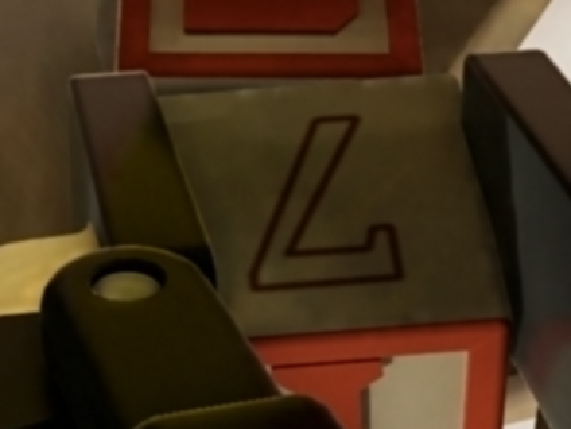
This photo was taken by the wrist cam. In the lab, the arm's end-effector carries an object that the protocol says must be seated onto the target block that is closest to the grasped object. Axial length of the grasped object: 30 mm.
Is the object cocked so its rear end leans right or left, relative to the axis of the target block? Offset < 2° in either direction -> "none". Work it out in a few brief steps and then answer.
Leading end at (301, 187)
20 mm back along its center line: (323, 347)
If it were straight, that would be at (307, 351)
The difference has a component of 16.1 px right
At about 10.9 px/mm, that's 16.1 / 10.9 = 1.5 mm
Its rear end leans asin(1.5 / 20) = 4° that way, so its leading end points left
Final answer: Right
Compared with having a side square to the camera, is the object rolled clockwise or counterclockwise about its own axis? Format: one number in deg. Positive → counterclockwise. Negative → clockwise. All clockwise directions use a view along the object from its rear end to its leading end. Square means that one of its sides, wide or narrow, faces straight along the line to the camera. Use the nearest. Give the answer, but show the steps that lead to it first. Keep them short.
Across its leading end, its midline runs from (150, 199) to (452, 175)
Square to the camera, that would run from (151, 206) to (452, 167)
So it's rolled about 4° clockwise
Final answer: -4
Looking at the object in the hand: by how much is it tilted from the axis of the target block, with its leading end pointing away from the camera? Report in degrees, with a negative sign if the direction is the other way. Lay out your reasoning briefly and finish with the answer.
If it were straight, the object would be seen about 49° from end-on
It's seen about 48° from end-on
Its rear end leans 49 - 48 = 1° toward the camera, so its leading end points away from the camera
Final answer: 1
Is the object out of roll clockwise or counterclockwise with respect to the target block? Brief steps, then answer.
Across its leading end, its midline runs from (150, 199) to (452, 175)
Matched to the target block, that would run from (150, 193) to (452, 180)
So it's rolled about 3° counterclockwise
Final answer: Counterclockwise
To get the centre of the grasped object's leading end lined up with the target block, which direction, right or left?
Left
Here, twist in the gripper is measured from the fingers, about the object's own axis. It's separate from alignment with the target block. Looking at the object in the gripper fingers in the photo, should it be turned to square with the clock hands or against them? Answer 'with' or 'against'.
with
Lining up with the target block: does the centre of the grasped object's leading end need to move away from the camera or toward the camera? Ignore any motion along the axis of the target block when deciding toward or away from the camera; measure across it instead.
Away
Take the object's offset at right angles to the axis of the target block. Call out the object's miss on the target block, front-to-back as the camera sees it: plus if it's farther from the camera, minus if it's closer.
-2.1 mm
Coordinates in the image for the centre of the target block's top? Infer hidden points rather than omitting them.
(266, 179)
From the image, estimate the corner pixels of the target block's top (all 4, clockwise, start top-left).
(113, 74), (427, 75), (404, 273), (122, 270)
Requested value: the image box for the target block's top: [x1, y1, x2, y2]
[113, 74, 427, 273]
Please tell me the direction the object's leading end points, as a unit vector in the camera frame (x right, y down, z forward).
[-0.02, -0.69, 0.72]
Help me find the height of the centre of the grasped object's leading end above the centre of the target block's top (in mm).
3.0 mm
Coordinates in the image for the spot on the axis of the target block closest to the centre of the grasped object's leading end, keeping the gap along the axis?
(266, 201)
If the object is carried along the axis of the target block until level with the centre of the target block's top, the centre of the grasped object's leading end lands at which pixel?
(300, 164)
